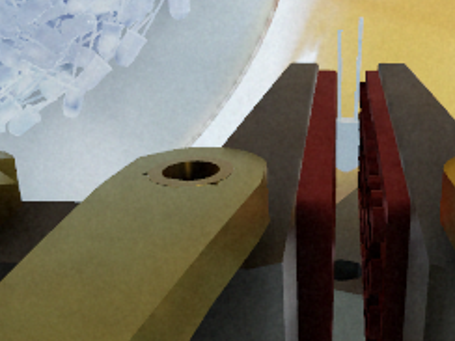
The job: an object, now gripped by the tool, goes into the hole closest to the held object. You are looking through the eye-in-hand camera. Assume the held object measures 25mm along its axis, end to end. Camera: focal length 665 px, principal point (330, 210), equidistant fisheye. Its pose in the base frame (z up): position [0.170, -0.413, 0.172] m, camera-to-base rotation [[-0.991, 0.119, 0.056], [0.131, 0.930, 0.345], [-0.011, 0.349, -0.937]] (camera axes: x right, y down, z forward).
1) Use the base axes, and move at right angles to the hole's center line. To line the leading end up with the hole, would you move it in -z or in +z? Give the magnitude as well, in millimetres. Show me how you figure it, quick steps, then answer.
Move right ≈ -0.4 mm, along [-0.99, 0.15, 0.02]
Move away from the camera ≈ 6.4 mm, along [-0.02, 0.00, -1.00]
z: -0.4 × 0.02 + 6.4 × -1.0 = -6.4 mm
Answer: 6.4 mm -z

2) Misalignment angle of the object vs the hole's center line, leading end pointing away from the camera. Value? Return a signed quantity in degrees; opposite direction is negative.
-4

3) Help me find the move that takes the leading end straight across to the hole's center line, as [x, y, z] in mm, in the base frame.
[0.3, 0.0, -6.4]

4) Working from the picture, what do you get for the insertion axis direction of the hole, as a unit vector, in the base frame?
[0.15, 0.99, 0.00]

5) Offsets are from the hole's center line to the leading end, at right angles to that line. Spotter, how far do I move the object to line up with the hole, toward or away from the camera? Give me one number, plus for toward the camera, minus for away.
-6.4 mm

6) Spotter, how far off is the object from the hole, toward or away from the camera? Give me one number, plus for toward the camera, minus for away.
+6.4 mm

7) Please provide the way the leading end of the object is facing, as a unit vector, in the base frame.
[0.16, 0.98, 0.07]
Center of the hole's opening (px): (340, 269)
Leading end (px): (345, 171)
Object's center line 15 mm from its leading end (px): (349, 80)
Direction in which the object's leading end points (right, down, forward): [-0.04, 0.96, 0.28]
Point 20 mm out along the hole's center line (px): (343, 166)
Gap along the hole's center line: 21.1 mm
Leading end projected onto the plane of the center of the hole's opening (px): (342, 285)
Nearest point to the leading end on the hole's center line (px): (343, 160)
